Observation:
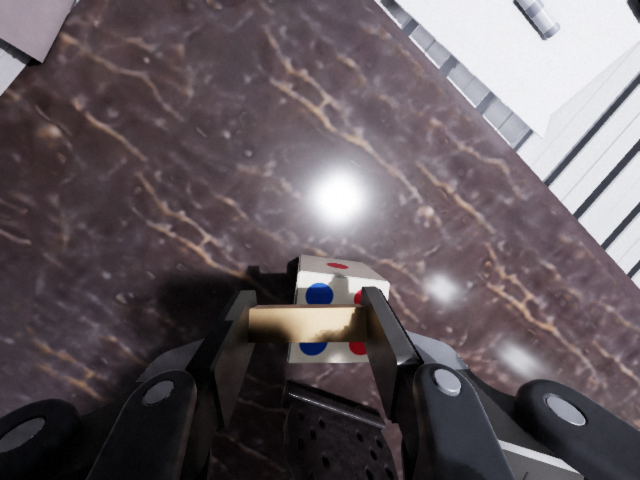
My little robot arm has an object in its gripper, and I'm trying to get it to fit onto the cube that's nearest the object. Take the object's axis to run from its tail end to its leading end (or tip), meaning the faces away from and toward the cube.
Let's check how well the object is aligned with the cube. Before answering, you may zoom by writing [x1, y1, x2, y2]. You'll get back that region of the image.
[200, 190, 450, 440]
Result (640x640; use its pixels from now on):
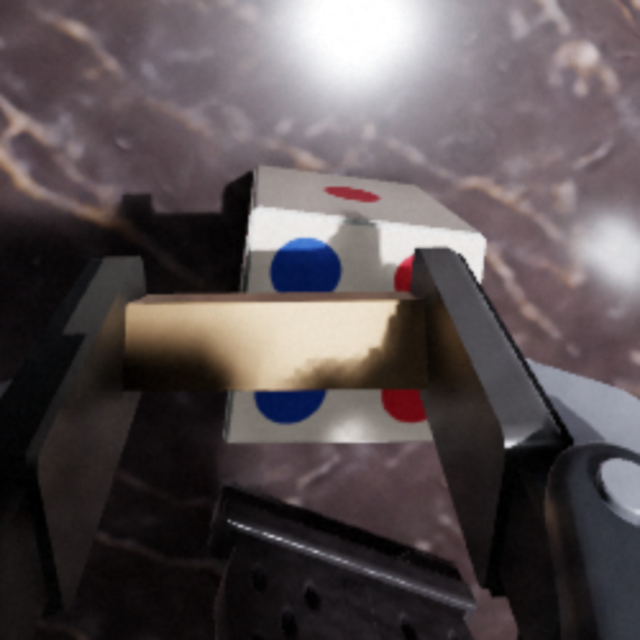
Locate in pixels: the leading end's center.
(276, 330)
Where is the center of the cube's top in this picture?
(356, 334)
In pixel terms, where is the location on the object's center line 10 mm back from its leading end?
(278, 341)
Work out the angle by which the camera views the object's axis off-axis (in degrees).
8.9
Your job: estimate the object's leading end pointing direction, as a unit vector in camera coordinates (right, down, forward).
[-0.08, 0.21, 0.97]
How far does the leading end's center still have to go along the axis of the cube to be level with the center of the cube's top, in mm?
25.7 mm
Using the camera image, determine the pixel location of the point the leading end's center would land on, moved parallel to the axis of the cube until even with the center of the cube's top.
(273, 274)
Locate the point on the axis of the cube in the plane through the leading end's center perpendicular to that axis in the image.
(382, 405)
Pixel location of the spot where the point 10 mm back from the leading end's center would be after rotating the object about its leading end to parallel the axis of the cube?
(278, 361)
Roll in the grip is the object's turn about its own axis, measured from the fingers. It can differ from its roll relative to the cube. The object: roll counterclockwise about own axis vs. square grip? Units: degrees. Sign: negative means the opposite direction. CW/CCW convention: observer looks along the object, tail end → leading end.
-0.6
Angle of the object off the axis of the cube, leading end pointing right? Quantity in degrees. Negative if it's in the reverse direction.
-3.9
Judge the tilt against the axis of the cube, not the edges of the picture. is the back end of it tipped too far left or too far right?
right
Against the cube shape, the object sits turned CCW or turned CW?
CCW
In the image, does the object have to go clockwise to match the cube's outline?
Yes.
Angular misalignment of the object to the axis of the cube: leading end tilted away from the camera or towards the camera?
away
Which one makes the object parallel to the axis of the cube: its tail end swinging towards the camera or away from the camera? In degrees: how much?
17.6 deg away
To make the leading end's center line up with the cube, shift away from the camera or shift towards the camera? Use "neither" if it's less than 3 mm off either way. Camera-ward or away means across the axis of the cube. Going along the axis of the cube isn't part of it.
away
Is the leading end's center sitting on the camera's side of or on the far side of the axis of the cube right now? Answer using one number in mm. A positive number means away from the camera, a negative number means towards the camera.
-18.5
